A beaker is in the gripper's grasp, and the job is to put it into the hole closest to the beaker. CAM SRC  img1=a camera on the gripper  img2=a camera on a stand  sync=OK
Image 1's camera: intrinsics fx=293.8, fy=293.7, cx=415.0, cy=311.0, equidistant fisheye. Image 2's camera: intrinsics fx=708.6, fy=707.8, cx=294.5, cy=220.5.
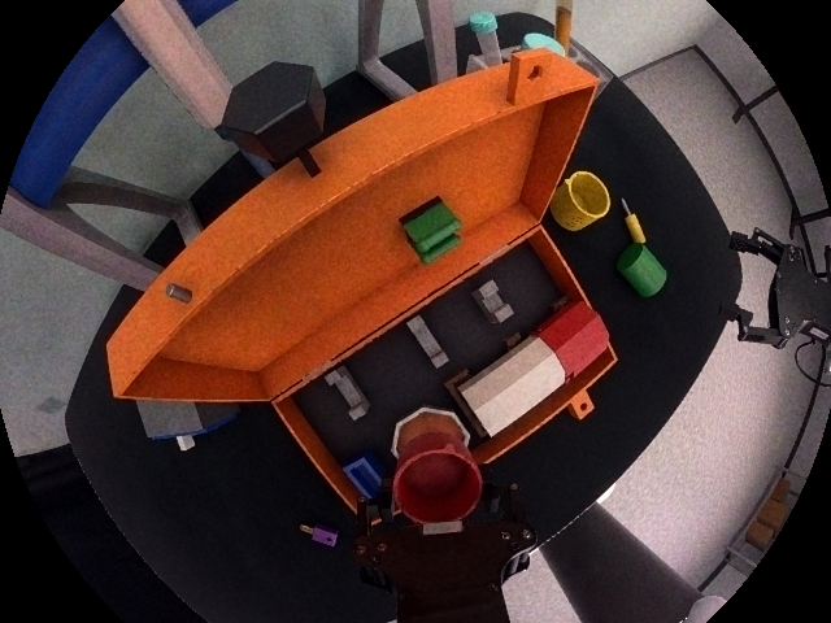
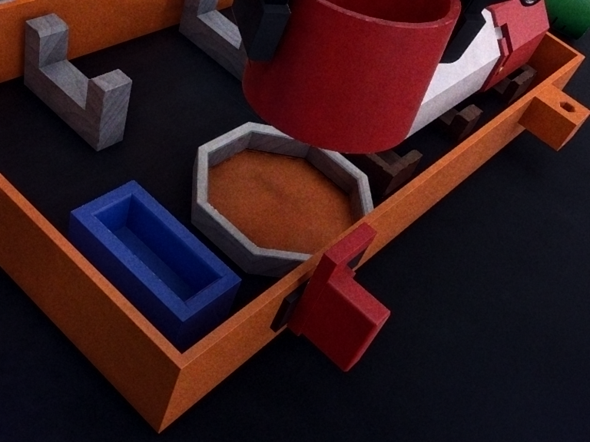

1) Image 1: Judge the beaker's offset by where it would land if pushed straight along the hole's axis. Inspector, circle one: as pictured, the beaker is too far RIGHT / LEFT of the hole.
Right

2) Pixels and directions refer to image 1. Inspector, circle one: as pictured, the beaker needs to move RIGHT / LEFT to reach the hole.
Left

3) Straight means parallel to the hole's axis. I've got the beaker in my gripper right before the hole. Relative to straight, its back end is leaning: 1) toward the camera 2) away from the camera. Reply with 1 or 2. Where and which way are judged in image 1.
1

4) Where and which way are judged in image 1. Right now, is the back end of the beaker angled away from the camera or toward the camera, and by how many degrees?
Toward the camera, 5.9 degrees

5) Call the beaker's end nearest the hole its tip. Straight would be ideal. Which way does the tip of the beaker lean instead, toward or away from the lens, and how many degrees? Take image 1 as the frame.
Away from the lens, 5.9°
